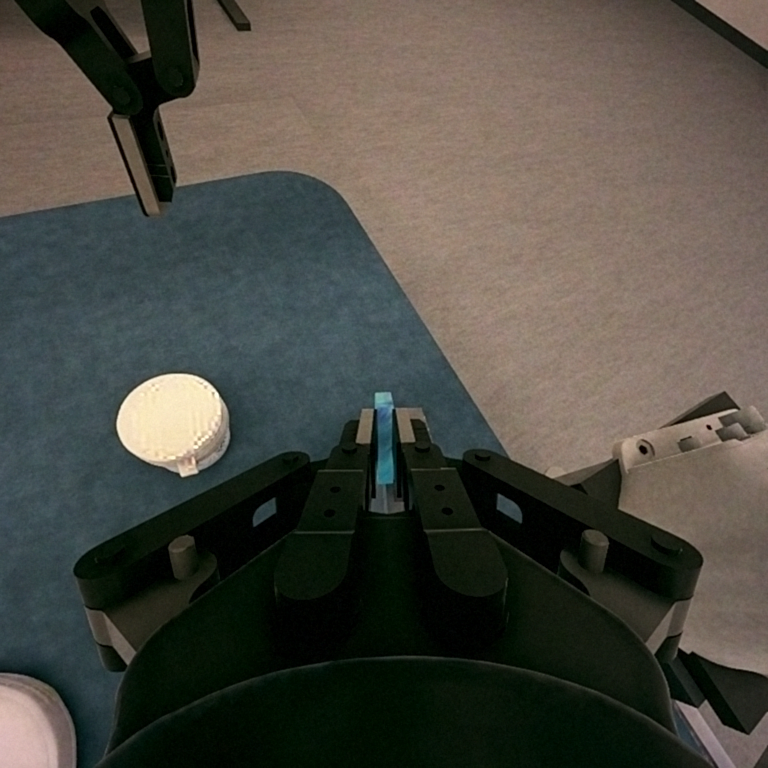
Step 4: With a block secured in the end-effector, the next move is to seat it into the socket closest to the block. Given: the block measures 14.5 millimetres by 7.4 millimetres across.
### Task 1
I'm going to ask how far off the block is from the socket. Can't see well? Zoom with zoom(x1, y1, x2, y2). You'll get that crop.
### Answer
zoom(290, 370, 470, 550)
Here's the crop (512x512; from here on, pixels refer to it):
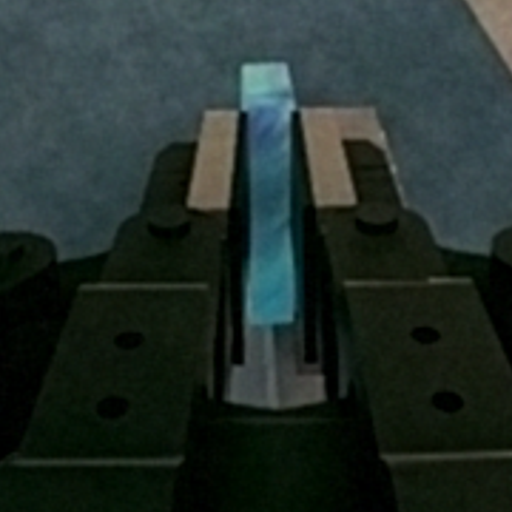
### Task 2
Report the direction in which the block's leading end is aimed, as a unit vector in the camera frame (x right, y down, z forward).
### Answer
[0.00, 0.91, 0.41]
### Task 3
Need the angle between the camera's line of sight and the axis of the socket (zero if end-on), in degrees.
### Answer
49°
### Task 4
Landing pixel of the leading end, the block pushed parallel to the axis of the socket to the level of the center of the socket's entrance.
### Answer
(268, 316)
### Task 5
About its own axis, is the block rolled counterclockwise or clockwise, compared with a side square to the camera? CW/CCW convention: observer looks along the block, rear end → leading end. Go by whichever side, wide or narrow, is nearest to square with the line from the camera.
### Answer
counterclockwise
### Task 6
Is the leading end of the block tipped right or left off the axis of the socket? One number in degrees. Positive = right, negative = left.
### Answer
0
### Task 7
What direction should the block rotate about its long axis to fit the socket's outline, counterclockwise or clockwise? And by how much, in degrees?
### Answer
clockwise, 1°
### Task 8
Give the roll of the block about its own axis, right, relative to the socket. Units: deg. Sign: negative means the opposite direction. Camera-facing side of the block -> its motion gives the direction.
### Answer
1
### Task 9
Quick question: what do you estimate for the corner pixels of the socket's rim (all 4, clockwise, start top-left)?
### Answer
(289, 311), (340, 309), (352, 373), (296, 376)
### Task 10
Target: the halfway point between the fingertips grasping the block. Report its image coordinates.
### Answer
(270, 186)
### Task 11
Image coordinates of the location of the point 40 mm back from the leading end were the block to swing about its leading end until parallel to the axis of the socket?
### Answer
(265, 94)
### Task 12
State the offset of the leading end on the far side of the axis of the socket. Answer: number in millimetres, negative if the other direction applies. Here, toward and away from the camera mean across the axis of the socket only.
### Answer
6.3
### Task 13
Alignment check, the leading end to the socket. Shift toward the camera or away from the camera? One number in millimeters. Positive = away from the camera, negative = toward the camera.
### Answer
-6.3
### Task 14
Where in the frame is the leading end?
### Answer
(268, 297)
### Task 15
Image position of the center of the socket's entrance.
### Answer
(319, 341)
